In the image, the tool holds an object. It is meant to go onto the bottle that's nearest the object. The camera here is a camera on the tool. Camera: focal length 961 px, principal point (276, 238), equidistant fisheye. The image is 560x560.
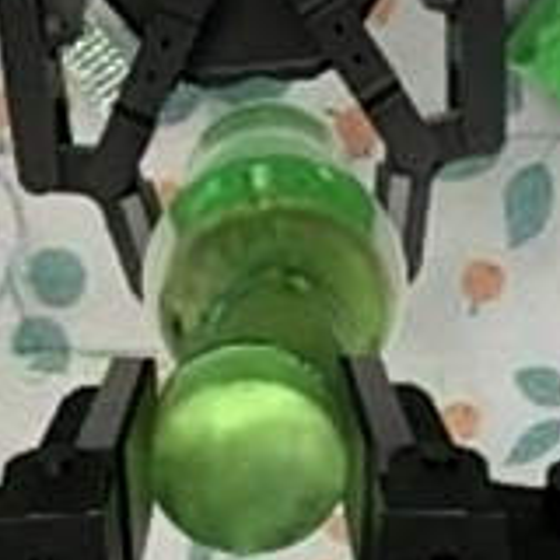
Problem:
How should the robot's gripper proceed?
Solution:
Move the object 6 mm right. Then push it straight on.
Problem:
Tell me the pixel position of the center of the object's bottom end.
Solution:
(247, 425)
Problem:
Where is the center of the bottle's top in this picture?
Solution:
(281, 379)
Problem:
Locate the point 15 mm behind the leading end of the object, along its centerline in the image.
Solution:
(247, 468)
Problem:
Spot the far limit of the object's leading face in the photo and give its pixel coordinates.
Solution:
(249, 506)
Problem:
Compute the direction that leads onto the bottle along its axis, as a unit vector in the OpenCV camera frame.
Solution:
[-0.01, -0.24, 0.97]
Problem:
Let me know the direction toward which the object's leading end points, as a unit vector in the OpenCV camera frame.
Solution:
[-0.03, -0.24, 0.97]
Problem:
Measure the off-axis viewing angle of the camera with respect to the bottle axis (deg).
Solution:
22 degrees
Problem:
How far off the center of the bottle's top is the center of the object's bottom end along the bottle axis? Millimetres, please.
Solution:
20 mm
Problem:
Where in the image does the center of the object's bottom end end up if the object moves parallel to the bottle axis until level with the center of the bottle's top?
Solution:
(249, 379)
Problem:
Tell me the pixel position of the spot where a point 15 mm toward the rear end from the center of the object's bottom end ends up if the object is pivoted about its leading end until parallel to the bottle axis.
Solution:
(246, 468)
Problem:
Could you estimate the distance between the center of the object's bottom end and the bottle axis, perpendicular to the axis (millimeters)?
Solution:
6 mm
